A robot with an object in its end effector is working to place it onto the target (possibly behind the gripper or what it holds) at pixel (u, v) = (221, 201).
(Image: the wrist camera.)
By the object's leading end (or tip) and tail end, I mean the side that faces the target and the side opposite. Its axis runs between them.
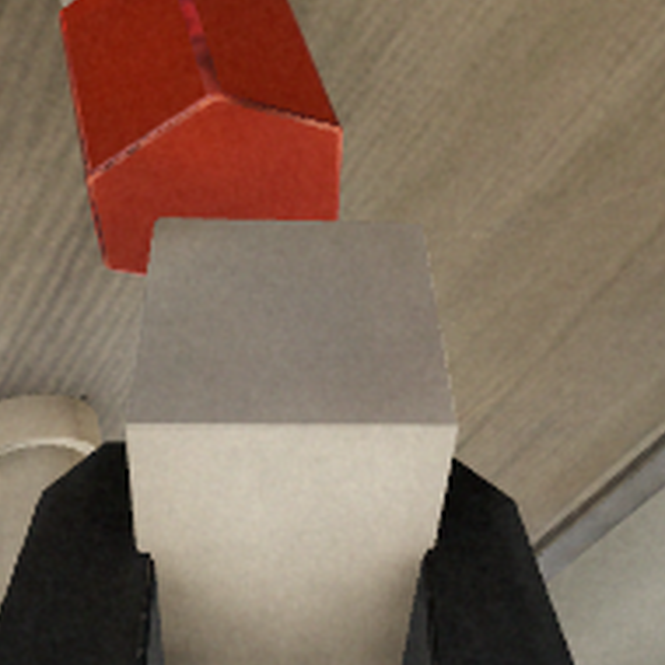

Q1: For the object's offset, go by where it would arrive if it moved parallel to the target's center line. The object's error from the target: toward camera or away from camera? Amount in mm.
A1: Toward camera, 2.3 mm.

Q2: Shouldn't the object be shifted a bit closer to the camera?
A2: No

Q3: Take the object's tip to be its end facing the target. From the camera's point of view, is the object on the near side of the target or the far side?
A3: The near side.

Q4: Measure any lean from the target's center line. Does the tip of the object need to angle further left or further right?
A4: Further left

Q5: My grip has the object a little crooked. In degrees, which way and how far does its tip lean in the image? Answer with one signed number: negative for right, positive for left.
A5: -12°

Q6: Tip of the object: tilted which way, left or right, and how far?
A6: 12° to the right

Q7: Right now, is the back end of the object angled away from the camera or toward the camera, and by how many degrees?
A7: Toward the camera, 13 degrees
